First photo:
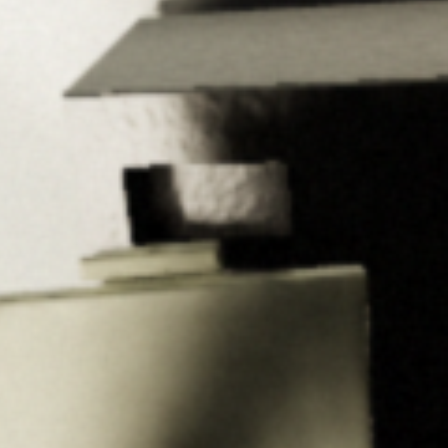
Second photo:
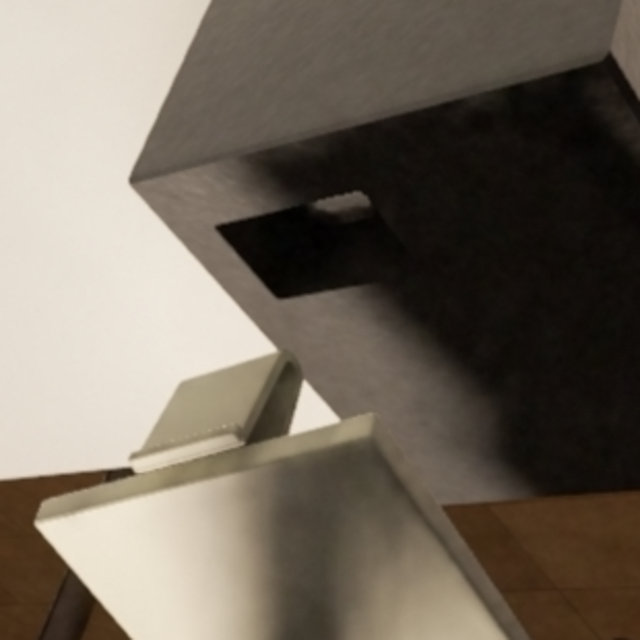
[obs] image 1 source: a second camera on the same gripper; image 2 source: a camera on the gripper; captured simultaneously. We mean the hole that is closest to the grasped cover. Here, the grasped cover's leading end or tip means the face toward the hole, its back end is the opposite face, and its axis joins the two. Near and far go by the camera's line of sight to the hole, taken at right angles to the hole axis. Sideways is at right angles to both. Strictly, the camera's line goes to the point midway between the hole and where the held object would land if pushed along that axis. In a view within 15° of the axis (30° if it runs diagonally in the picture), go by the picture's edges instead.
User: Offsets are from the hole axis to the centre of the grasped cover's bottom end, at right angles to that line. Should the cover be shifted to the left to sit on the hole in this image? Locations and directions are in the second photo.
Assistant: No

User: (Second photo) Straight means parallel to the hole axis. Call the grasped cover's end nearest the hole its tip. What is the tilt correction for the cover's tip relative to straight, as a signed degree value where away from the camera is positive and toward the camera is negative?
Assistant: -13.6°
